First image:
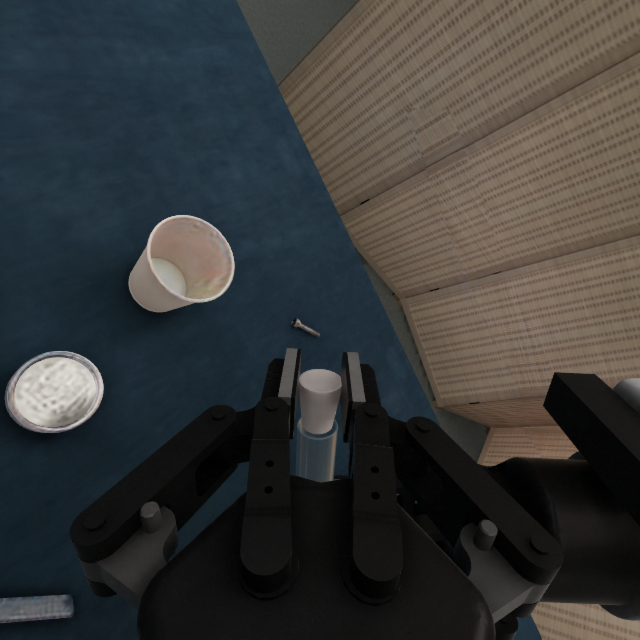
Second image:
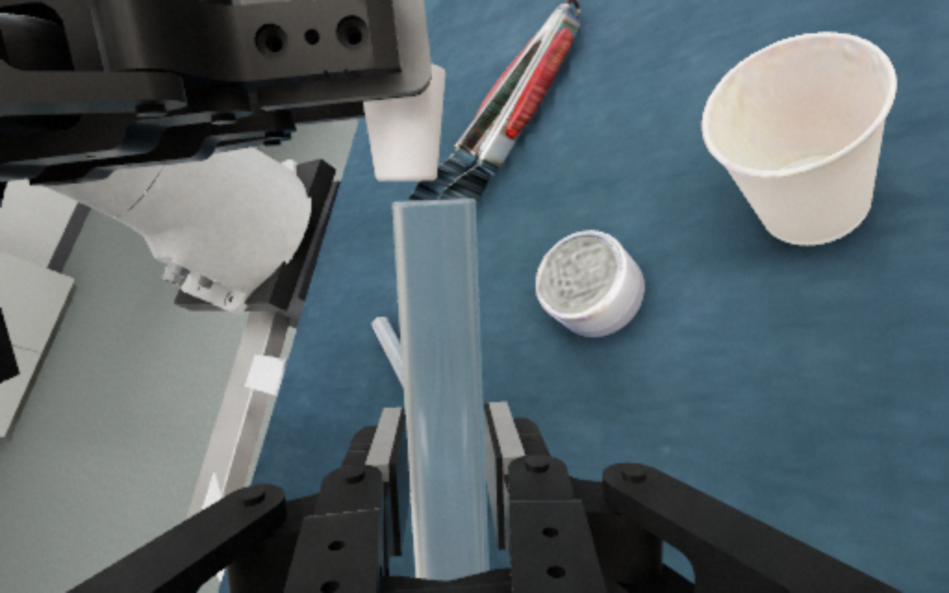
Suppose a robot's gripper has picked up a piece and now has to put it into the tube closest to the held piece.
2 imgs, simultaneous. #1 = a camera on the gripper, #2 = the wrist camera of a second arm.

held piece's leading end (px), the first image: (317, 424)
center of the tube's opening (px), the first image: (317, 424)
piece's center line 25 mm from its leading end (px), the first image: (320, 381)
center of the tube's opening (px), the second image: (433, 200)
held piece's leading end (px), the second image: (406, 180)
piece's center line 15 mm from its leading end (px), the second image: (404, 118)
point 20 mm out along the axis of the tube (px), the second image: (429, 117)
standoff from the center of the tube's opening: 5.2 mm
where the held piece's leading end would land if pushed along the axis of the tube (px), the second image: (407, 201)
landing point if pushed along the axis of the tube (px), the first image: (316, 433)

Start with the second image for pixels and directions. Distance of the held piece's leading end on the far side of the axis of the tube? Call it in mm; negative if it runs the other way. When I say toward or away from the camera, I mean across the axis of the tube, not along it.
0.7
